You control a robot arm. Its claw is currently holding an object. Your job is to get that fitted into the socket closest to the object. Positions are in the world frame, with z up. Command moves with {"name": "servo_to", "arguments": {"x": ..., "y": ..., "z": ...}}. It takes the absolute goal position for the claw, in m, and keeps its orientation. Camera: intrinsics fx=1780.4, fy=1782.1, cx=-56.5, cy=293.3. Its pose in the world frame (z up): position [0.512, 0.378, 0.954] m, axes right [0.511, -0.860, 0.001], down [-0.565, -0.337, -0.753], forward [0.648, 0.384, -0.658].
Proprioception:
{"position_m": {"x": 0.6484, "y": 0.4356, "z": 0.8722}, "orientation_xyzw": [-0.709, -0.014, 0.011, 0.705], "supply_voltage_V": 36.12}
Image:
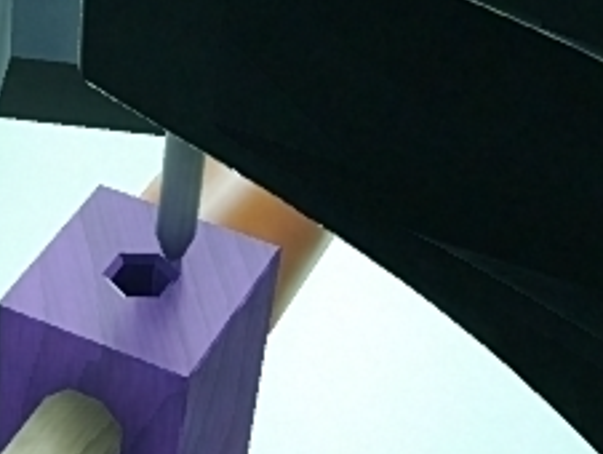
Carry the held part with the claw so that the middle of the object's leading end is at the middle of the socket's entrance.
{"name": "servo_to", "arguments": {"x": 0.6444, "y": 0.4373, "z": 0.8717}}

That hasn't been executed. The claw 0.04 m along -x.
{"name": "servo_to", "arguments": {"x": 0.6084, "y": 0.4356, "z": 0.8722}}
